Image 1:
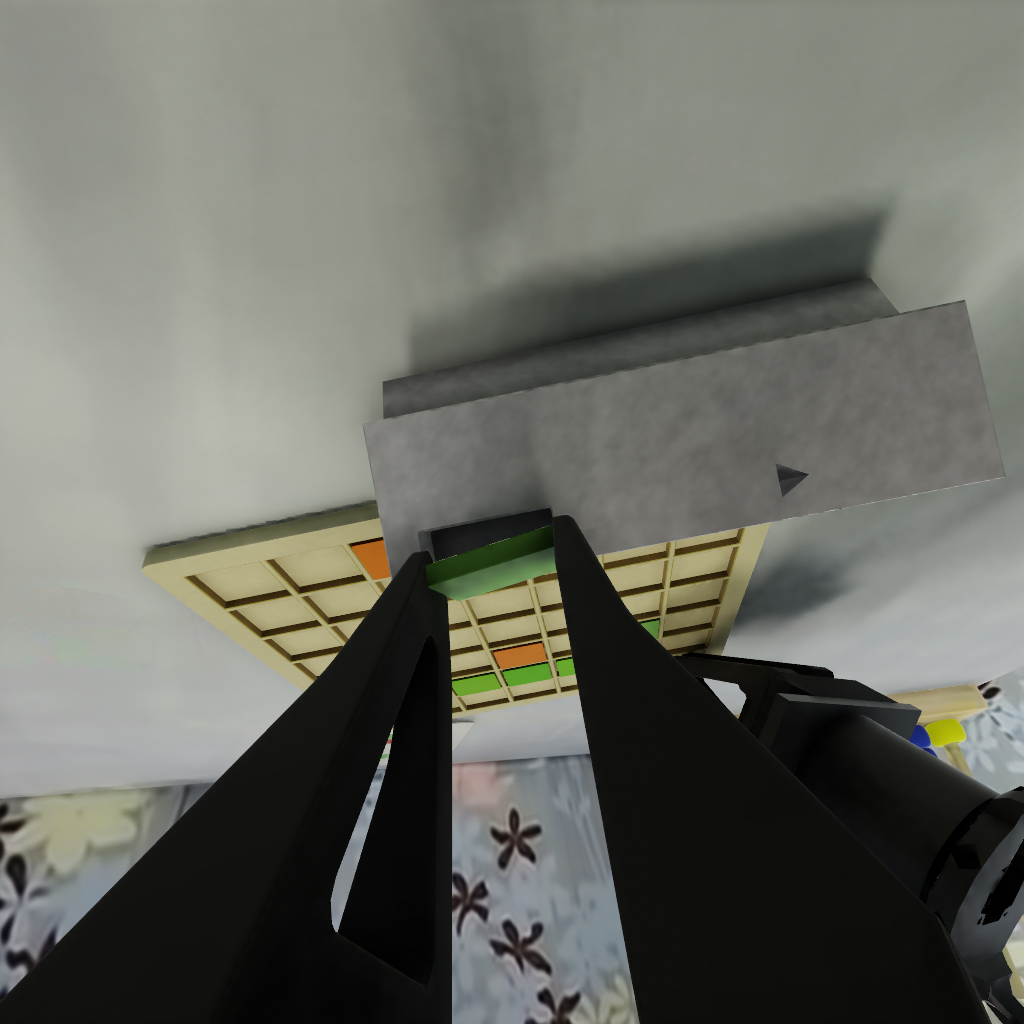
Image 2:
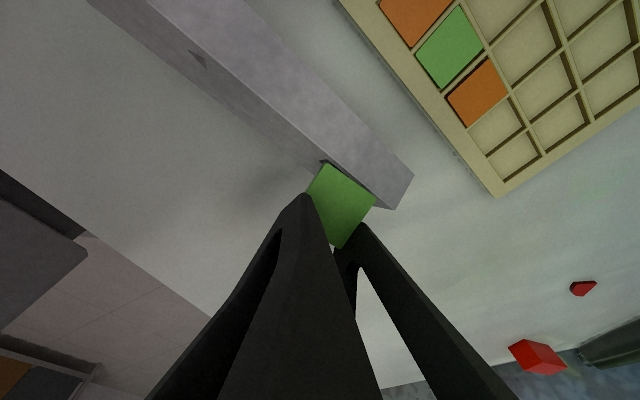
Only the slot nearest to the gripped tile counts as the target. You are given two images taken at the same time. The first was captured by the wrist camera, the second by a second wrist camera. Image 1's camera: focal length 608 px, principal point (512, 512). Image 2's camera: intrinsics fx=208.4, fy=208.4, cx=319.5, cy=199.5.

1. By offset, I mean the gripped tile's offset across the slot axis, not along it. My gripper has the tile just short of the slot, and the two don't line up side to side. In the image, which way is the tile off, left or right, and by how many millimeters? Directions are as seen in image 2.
Right, 1.0 mm
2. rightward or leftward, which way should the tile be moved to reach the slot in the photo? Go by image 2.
leftward
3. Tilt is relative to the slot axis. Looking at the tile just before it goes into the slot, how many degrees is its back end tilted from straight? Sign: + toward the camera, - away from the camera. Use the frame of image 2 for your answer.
-13°
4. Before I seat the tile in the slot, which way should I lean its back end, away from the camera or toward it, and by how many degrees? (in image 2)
Toward the camera, by 13 degrees.
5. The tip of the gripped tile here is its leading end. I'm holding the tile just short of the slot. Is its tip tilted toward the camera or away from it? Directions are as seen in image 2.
Toward the camera.
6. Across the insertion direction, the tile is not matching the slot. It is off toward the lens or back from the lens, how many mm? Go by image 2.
Toward the lens, 9.5 mm.
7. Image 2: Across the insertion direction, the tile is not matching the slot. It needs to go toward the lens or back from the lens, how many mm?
Back from the lens, 9.5 mm.
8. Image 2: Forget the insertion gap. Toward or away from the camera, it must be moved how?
Away from the camera
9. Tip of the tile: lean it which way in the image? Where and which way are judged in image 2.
Left
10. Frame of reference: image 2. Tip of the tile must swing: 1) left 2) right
1
